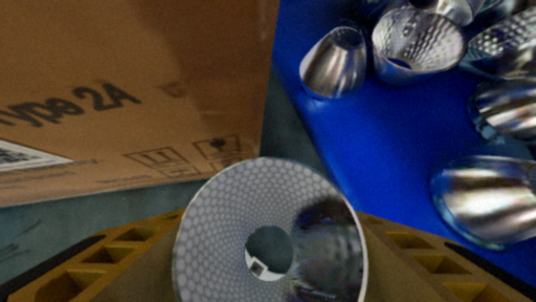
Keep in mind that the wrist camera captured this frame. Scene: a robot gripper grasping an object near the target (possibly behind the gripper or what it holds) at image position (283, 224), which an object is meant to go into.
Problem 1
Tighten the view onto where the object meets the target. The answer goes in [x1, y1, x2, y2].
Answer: [90, 42, 350, 302]
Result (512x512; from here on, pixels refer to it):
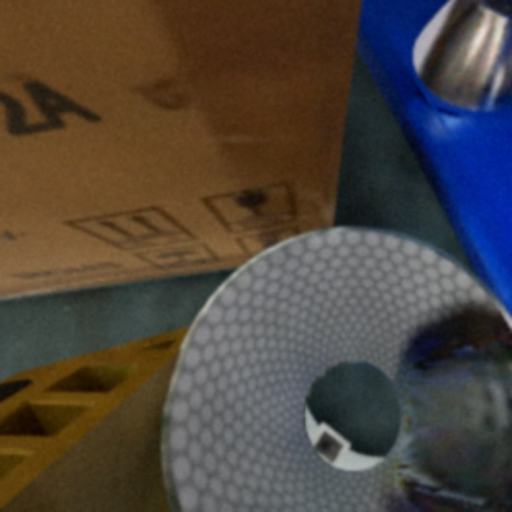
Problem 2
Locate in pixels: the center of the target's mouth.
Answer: (382, 360)
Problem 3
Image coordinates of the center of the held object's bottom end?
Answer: (353, 412)
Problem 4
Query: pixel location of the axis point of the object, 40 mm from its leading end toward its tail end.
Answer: (354, 385)
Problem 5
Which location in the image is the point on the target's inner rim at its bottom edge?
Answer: (385, 463)
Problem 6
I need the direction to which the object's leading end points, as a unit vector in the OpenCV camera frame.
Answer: [0.00, 0.58, 0.82]
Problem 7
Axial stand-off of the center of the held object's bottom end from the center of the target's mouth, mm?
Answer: Can't tell exactly from nearly end-on: about 23 to 41 mm. A side view would settle it.
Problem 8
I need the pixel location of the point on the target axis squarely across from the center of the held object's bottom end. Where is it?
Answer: (397, 358)
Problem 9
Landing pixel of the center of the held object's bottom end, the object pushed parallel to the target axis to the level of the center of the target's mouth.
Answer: (347, 401)
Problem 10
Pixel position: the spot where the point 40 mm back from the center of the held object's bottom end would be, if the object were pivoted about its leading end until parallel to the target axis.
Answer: (364, 436)
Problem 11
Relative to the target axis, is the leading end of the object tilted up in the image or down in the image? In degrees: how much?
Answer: down, 13°
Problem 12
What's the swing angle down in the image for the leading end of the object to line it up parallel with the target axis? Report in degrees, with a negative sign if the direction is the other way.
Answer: -13
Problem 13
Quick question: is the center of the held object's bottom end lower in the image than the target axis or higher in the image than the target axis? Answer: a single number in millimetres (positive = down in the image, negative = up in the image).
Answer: 15
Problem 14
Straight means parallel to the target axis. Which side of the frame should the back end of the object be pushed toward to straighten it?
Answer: Right
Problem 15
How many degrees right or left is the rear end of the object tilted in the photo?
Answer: 3° left.
